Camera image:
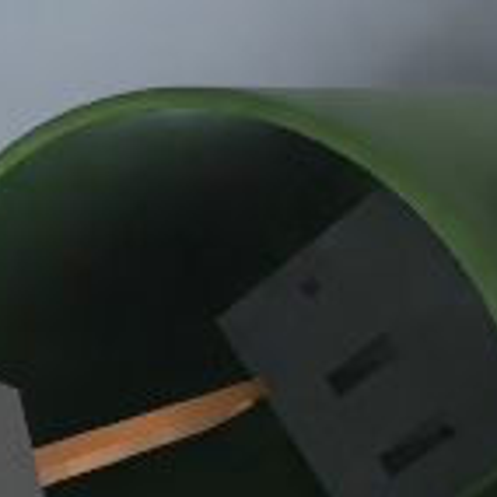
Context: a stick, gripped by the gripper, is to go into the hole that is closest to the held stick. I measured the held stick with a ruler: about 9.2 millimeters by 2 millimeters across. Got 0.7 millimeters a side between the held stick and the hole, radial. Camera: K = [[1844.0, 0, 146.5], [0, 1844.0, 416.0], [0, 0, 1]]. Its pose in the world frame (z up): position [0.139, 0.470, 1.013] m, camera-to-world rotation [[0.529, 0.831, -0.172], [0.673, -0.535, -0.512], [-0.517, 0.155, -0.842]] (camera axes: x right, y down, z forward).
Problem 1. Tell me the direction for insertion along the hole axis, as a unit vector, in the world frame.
[0.00, 0.00, -1.00]
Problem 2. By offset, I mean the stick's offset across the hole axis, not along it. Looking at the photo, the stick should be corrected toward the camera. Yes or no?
Yes
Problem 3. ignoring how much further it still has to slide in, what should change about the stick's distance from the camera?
make it closer
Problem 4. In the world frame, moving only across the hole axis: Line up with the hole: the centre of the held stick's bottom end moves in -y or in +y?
+y
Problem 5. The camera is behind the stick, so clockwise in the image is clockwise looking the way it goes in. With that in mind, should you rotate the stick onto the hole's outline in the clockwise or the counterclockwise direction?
Rotate it in the counterclockwise direction.
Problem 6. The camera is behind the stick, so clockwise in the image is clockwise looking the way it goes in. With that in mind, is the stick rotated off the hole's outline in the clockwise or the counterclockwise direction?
It's rotated off in the clockwise direction.
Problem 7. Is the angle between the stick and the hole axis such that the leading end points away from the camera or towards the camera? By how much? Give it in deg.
Towards, 1°
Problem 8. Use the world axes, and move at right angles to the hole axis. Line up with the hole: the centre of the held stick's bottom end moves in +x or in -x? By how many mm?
+x, 1.3 mm
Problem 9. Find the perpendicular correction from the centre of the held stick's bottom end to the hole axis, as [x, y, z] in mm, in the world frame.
[1.3, 3.5, 0.0]
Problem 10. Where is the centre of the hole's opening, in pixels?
x=362, y=365
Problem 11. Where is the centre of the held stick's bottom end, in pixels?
x=241, y=401
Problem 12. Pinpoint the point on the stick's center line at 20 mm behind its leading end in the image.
x=149, y=431
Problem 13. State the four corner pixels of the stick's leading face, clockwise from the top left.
x=208, y=410, x=267, y=375, x=275, y=391, x=216, y=425
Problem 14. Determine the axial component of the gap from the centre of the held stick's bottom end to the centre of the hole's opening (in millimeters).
25.1 mm
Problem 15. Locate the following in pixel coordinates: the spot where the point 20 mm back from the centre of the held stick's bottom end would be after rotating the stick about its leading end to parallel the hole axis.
x=151, y=429
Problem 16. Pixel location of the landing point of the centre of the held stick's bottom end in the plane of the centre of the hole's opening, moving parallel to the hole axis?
x=335, y=371
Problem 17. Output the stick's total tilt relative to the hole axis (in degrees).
1°
